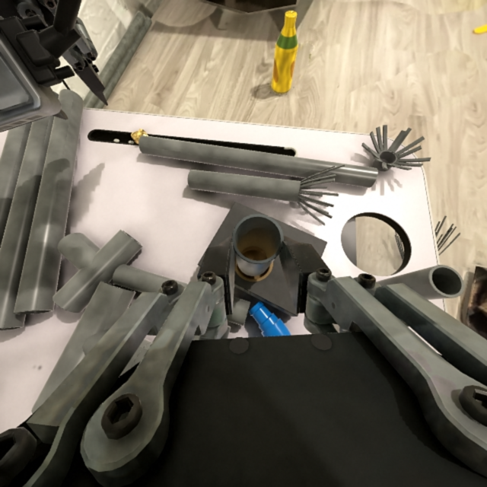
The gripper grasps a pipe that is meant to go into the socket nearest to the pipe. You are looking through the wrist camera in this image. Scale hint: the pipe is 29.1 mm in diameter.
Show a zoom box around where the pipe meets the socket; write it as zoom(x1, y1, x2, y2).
zoom(210, 190, 310, 290)
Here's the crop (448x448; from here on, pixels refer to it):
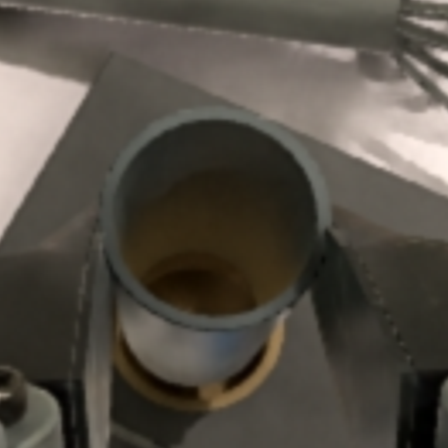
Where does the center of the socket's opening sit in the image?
[194, 321]
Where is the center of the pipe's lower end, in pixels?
[194, 313]
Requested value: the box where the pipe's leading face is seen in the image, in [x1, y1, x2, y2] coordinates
[122, 243, 266, 385]
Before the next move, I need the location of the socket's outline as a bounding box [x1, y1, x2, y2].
[115, 247, 272, 399]
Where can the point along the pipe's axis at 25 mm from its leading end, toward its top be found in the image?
[199, 289]
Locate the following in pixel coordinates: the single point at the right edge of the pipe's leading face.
[266, 312]
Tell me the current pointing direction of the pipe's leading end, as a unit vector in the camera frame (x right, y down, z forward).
[0.01, 0.24, 0.97]
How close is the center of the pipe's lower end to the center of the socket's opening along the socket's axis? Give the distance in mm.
Can't tell exactly from nearly end-on: about 0 to 21 mm. A side view would help.
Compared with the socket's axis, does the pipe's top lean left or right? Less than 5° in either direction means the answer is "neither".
neither
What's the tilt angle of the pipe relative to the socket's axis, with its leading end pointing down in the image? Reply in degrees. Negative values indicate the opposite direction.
-5
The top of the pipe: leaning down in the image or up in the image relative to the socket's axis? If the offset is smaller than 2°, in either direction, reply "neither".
Down
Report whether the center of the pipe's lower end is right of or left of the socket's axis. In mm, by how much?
0.1 mm left
